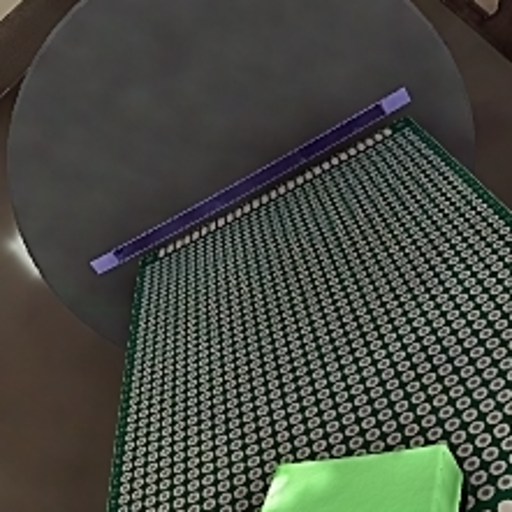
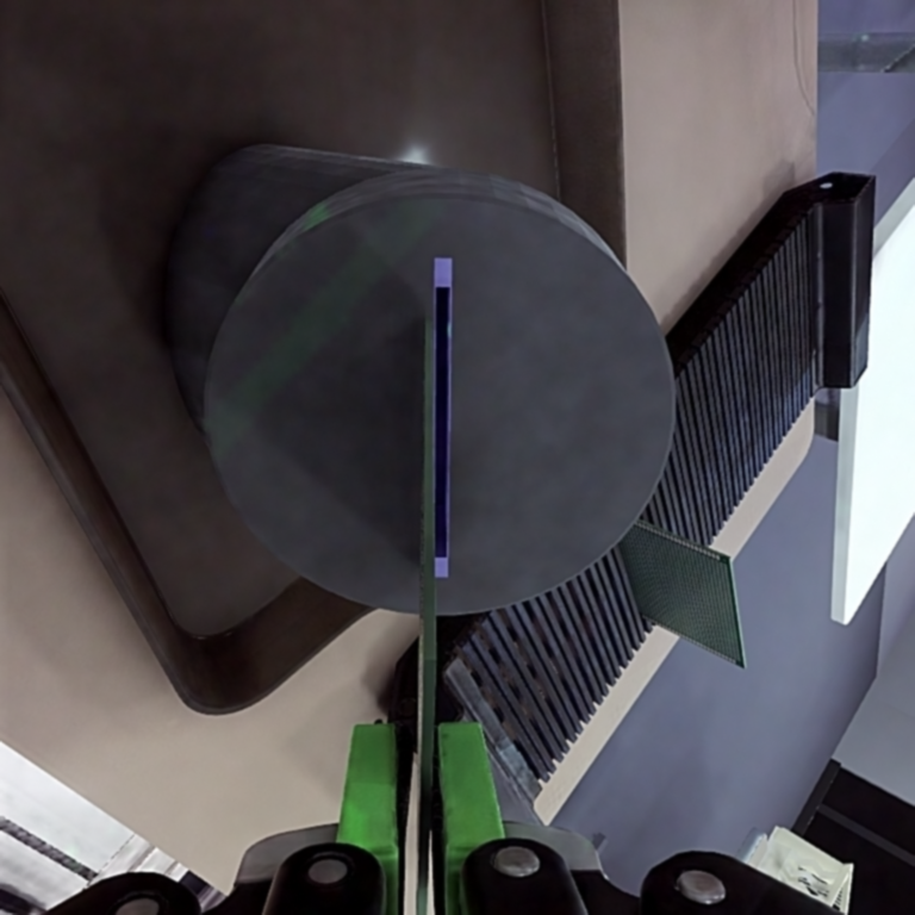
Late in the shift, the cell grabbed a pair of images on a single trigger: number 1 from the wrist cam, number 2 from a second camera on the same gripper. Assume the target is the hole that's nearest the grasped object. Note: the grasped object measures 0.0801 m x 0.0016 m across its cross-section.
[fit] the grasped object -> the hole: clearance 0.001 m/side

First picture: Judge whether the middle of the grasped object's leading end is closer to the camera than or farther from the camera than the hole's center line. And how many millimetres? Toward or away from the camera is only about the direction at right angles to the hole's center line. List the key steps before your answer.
The first picture: leading end at (273, 192), hole at (246, 186)
The second picture: leading end at (425, 454), hole at (441, 434)
Let g be the gap along the axis, d the offset away from the first picture's camera, and s the offset to the right in the first picture
s ≈ 6.5 mm
In the first picture it looks 2.8 mm out along the axis: 0.39 g + 0.92 d - 0.04 s = 2.8
In the second picture it looks 5.5 mm out along the axis: 0.46 g - 0.29 d + 0.84 s = 5.5
Solving: g = 1.7 mm, d = 2.6 mm
=> farther, 2.6 mm
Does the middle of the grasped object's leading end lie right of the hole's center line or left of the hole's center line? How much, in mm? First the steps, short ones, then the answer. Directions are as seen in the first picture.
Leading end at (273, 192), hole at (246, 186)
Gap along the axis ≈ 1.6 mm
Pushed straight in, it lands at (272, 189)
Its miss has a component of 25.0 px right
Scale that way ≈ 3.83 px/mm
Offset = 25.0 / 3.83 = 6.5 mm
=> right, 6.5 mm
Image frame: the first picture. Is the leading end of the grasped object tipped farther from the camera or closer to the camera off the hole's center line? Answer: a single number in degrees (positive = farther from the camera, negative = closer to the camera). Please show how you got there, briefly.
If it were straight, the grasped object would be seen about 24° from end-on
It's seen about 23° from end-on
Its back end leans 24 - 23 = 1° closer to the camera, so its leading end points farther from the camera
=> 1
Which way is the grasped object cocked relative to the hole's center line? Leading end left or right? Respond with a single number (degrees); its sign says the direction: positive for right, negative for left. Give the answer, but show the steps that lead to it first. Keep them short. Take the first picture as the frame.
Leading end at (273, 192)
50 mm back along its center line: (302, 290)
If it were straight, that would be at (300, 292)
The difference has a component of 2.6 px right
At about 5.21 px/mm, that's 2.6 / 5.21 = 0.5 mm
Its back end leans asin(0.5 / 50) = 1° that way, so its leading end points left
=> -1
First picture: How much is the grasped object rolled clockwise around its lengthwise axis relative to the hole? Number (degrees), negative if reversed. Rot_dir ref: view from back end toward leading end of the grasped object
1
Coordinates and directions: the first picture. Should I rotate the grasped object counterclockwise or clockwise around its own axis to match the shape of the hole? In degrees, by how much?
counterclockwise, 1 degree
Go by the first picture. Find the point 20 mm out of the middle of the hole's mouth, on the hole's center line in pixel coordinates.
(252, 218)
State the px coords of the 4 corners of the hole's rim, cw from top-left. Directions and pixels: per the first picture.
(112, 252), (380, 101), (386, 113), (119, 262)
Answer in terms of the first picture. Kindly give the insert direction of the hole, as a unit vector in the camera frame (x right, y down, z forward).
[-0.05, -0.26, 0.97]
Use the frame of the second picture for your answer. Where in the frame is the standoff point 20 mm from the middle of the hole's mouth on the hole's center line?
(442, 471)
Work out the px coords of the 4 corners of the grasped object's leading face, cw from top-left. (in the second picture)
(425, 315), (431, 315), (425, 571), (419, 571)
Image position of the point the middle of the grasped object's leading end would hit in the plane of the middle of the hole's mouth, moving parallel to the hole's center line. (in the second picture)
(425, 451)
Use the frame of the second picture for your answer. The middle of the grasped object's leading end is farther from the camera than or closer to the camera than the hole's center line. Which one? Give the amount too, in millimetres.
farther, 5.4 mm
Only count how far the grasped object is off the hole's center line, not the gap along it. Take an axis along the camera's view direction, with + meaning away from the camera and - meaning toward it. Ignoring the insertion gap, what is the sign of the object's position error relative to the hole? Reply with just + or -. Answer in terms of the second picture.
+
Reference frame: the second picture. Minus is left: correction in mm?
4.5 mm
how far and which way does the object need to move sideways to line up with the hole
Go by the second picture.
4.5 mm right
